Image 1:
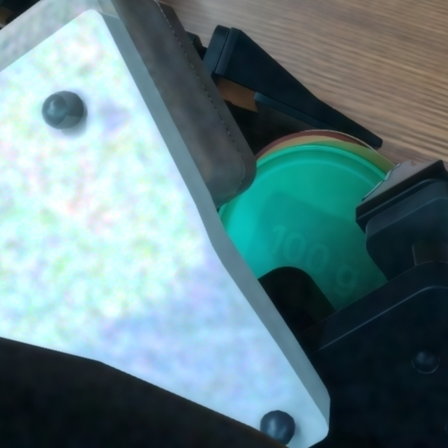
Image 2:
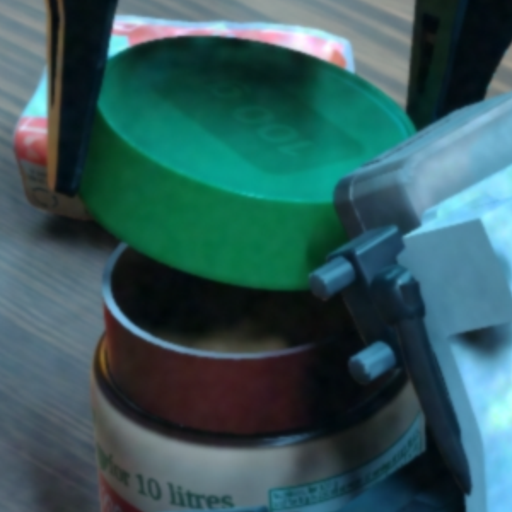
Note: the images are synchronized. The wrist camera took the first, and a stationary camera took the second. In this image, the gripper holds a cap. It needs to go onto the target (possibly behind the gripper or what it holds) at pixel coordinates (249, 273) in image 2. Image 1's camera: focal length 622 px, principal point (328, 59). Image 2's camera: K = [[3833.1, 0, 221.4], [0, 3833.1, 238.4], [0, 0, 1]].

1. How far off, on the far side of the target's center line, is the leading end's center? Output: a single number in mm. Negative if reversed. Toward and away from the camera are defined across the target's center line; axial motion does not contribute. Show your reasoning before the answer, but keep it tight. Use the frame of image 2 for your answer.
Leading end at (238, 201), target at (249, 273)
Gap along the axis ≈ 10.0 mm
Pushed straight on, it lands at (240, 243)
Its miss has a component of 30.7 px further from the camera
Scale that way ≈ 2.66 px/mm
Offset = 30.7 / 2.66 = 11.5 mm
Answer: 11.5
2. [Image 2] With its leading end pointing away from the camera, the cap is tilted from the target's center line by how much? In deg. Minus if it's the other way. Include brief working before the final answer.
Leading end at (238, 201)
10 mm back along its center line: (248, 158)
If it were straight, that would be at (235, 158)
The difference has a component of 0.8 px further from the camera
At about 2.57 px/mm, that's 0.8 / 2.57 = 0.3 mm
Its back end leans asin(0.3 / 10) = 2° that way, so its leading end points nearer to the camera
Answer: -2
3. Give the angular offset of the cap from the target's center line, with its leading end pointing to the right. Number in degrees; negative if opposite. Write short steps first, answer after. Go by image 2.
Leading end at (238, 201)
10 mm back along its center line: (248, 158)
If it were straight, that would be at (235, 158)
The difference has a component of 12.8 px to the right
At about 5.04 px/mm, that's 12.8 / 5.04 = 2.5 mm
Its back end leans asin(2.5 / 10) = 14° that way, so its leading end points to the left
Answer: -14
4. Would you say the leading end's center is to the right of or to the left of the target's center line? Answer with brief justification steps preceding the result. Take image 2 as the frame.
Leading end at (238, 201), target at (249, 273)
Gap along the axis ≈ 10.0 mm
Pushed straight on, it lands at (240, 243)
Its miss has a component of 7.1 px to the left
Scale that way ≈ 5.01 px/mm
Offset = 7.1 / 5.01 = 1.4 mm
Answer: left
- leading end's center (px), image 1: (330, 245)
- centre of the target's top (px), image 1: (312, 215)
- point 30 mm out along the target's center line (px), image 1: (303, 214)
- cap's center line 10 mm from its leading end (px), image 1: (321, 251)
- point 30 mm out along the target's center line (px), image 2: (241, 143)
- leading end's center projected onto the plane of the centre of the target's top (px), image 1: (332, 244)
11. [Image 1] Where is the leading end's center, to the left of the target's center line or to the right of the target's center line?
right
